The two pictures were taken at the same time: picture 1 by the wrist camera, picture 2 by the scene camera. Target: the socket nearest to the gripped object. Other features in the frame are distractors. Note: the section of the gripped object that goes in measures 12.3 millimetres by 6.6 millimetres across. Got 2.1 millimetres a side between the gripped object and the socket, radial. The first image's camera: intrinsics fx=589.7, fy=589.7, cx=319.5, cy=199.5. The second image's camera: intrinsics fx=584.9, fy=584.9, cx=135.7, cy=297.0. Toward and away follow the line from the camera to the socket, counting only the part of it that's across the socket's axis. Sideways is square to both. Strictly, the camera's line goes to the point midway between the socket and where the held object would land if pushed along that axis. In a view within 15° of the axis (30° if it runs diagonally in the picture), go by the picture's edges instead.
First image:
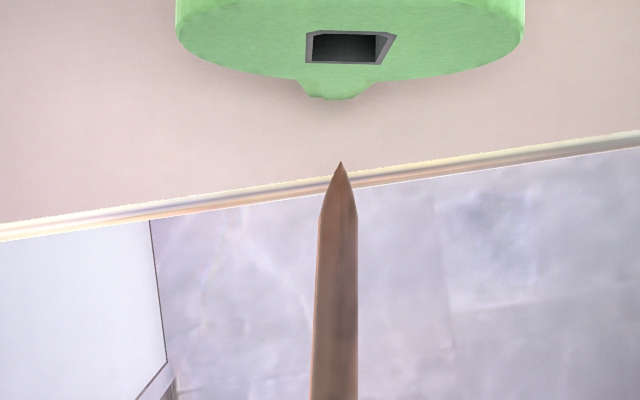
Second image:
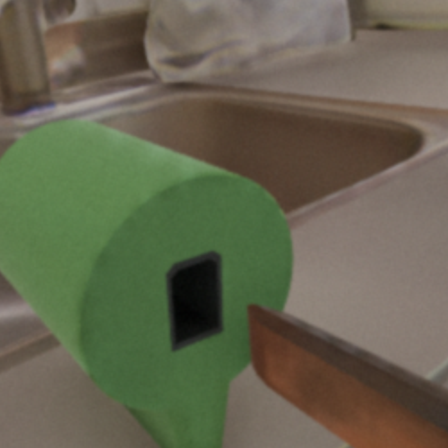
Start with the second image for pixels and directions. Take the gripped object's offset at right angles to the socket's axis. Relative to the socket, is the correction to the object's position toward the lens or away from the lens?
Away from the lens
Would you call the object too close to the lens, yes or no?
Yes
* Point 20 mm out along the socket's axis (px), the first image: (345, 178)
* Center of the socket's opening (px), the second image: (195, 301)
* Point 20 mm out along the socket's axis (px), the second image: (260, 346)
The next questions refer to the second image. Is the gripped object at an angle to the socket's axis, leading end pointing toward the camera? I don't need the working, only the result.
No
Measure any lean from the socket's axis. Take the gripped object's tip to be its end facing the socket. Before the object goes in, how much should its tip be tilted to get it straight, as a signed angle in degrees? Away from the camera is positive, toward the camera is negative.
-4.8°
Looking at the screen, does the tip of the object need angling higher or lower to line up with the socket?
Higher
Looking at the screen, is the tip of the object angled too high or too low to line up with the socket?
Too low
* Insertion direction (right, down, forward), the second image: [-0.48, -0.39, 0.78]
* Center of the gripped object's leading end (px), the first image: (338, 166)
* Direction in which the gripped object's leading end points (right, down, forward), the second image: [-0.46, -0.31, 0.83]
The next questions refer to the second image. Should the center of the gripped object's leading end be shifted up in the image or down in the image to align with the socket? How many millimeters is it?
1 mm down
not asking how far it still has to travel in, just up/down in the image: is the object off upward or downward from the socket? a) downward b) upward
b
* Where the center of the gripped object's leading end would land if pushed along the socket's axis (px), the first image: (340, 44)
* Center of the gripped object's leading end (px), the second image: (248, 332)
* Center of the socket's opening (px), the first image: (347, 49)
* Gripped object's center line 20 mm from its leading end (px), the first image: (334, 300)
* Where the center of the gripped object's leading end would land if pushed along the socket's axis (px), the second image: (190, 291)
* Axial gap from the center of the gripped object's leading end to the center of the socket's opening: 18 mm
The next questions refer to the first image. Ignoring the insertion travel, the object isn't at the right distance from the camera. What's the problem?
It's too close to the camera.
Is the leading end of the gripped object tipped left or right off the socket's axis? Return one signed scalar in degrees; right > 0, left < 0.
0.5
